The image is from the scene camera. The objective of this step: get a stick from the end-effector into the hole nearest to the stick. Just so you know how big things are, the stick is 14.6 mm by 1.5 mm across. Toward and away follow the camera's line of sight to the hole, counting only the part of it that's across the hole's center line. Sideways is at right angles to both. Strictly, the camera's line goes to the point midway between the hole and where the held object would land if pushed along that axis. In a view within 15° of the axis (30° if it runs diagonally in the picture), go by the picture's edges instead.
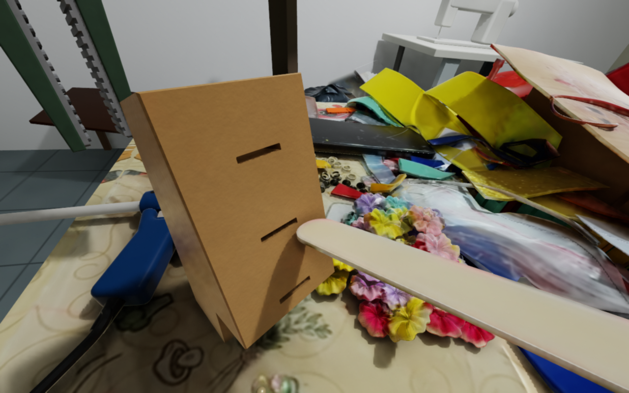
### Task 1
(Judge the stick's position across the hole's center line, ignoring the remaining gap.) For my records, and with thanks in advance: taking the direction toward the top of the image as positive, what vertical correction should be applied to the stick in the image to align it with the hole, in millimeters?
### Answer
-4.7 mm
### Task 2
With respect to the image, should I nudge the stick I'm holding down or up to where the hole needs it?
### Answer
down
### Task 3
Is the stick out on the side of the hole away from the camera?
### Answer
Yes
